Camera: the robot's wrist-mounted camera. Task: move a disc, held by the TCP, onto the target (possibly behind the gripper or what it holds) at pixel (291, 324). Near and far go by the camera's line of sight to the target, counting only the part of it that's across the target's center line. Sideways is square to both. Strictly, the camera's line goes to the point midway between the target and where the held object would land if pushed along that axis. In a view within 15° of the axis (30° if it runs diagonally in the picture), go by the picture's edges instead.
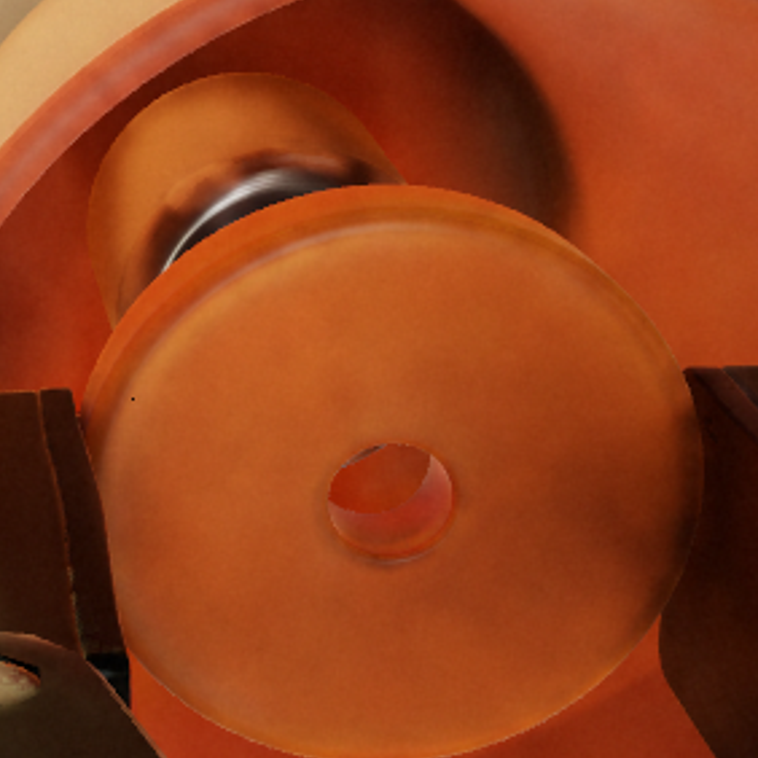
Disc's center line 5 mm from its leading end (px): (384, 486)
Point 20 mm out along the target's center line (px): (336, 403)
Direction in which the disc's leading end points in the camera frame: [0.01, -0.30, 0.95]
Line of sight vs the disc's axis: 25°
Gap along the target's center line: 42 mm
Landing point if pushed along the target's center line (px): (264, 278)
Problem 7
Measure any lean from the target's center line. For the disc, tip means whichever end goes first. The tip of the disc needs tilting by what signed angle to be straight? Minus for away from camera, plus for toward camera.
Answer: -3°
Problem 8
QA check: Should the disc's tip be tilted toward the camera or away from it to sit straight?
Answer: The tip should be tilted 3° away from the camera.
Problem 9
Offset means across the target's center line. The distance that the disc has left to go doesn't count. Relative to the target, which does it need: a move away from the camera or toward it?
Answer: away
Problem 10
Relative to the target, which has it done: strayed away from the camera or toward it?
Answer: toward
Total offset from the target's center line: 4 mm
